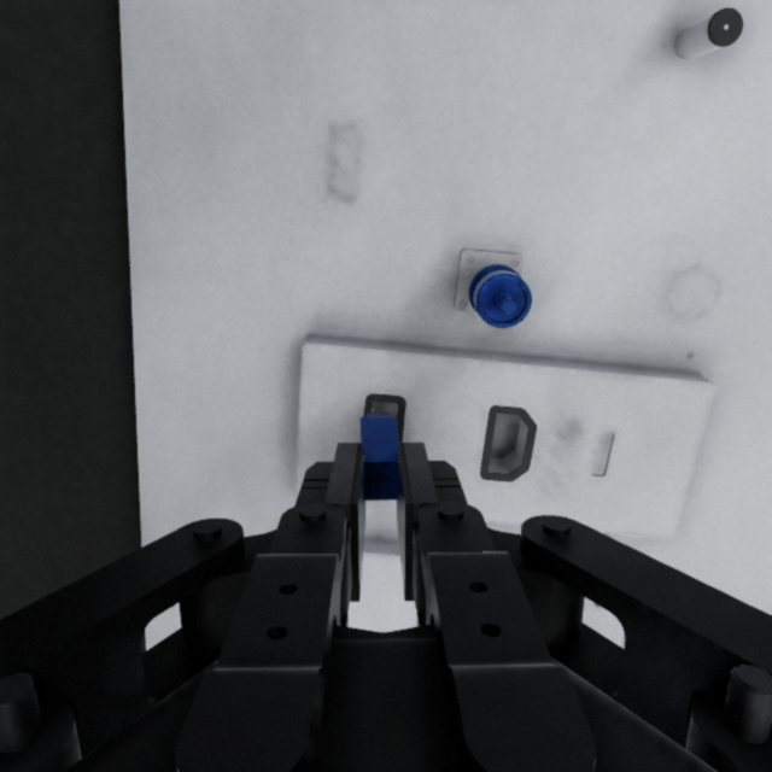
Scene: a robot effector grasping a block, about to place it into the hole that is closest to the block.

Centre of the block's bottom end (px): (378, 442)
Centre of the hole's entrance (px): (382, 433)
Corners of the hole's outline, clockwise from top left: (372, 400), (398, 403), (392, 465), (367, 462)
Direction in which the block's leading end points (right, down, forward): [-0.04, -0.25, 0.97]
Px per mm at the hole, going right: 3.4
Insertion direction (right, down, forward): [0.03, -0.31, 0.95]
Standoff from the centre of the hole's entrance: 8.2 mm
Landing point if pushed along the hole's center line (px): (379, 431)
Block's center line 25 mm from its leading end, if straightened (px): (374, 483)

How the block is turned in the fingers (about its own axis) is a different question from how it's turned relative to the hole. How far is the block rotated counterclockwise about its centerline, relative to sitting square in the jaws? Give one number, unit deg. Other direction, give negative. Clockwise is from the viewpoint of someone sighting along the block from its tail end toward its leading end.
0.8

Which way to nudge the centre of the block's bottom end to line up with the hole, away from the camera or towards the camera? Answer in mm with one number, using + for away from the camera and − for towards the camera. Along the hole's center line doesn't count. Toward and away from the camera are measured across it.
0.6

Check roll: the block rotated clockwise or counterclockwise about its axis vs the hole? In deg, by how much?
Counterclockwise, 6.0°

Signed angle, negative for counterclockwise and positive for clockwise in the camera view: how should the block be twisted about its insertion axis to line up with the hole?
6.0°

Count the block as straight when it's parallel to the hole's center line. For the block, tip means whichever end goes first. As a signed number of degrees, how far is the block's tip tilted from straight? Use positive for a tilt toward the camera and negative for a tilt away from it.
-4.0°

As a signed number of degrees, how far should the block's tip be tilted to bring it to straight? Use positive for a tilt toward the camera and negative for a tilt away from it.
+4.0°

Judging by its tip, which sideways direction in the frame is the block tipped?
Left

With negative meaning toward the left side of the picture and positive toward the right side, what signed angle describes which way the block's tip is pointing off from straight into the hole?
-3.3°
